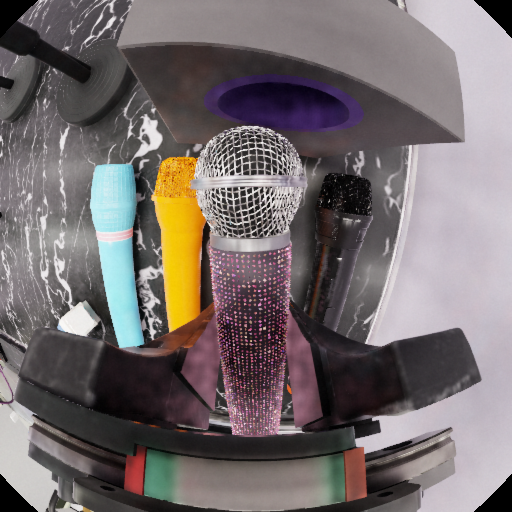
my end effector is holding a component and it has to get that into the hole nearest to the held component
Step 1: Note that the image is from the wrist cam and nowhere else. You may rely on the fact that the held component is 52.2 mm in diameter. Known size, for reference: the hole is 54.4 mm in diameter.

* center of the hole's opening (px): (283, 110)
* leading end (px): (248, 127)
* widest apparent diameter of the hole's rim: 133 px
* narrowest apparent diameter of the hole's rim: 45 px
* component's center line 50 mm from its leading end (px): (249, 234)
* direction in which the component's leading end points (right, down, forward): [-0.01, -0.96, -0.29]
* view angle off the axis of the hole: 70 degrees
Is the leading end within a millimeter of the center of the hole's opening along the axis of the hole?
no
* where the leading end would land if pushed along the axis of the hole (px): (249, 114)
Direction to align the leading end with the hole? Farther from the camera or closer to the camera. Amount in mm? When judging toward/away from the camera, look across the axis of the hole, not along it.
closer, 10 mm
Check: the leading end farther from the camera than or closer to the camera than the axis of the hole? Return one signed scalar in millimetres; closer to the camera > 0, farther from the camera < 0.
-10
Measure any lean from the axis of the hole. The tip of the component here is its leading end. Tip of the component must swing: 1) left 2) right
2
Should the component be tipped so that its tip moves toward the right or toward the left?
Its tip should move toward the right.
